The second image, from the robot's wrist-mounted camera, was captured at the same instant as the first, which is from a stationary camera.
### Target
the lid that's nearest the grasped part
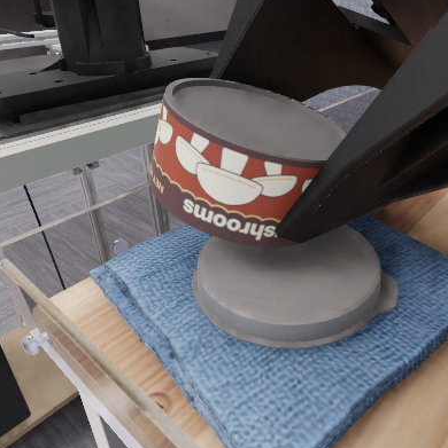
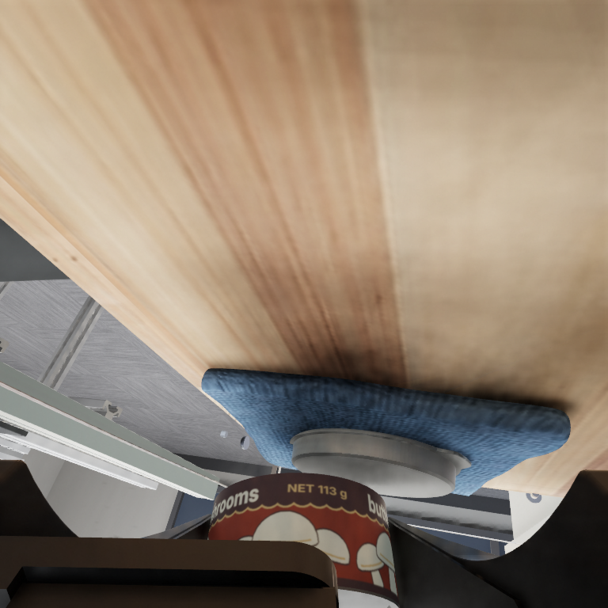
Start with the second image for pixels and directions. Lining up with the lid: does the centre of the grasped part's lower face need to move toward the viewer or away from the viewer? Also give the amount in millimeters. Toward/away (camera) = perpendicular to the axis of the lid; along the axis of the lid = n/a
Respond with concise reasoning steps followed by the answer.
The second image: leading end at [299, 511], lid at [369, 478]
The first image: leading end at [240, 191], lid at [288, 255]
Let g be the gap along the axis, d the offset away from the second image's camera, and s the offset to the right in the second image
s ≈ -24.8 mm
In the second image it looks 15.4 mm out along the axis: 0.98 g + 0.19 d + 0.01 s = 15.4
In the first image it looks -17.9 mm across the axis (right is positive): -0.77 d + 0.63 s = -17.9
Solving: g = 15.4 mm, d = 3.0 mm
Final answer: 3.0 mm toward
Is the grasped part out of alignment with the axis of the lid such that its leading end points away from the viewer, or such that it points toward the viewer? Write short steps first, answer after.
If it were straight, the grasped part would be seen about 84° from end-on
It's seen about 70° from end-on
Its tail end leans 84 - 70 = 14° toward the viewer, so its leading end points away from the viewer
Final answer: away
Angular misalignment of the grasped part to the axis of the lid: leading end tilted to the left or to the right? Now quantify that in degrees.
10° left
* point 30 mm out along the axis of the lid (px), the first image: [289, 177]
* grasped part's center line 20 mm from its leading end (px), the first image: [255, 142]
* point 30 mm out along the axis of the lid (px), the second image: [361, 571]
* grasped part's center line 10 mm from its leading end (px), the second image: [299, 540]
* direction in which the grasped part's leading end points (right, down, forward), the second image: [0.01, -0.66, 0.75]
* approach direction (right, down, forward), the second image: [0.18, -0.81, 0.55]
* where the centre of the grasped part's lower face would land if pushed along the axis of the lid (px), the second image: [306, 468]
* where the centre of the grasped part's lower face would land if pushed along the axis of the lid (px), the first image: [242, 227]
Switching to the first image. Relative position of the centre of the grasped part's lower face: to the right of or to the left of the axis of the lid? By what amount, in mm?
16.6 mm left
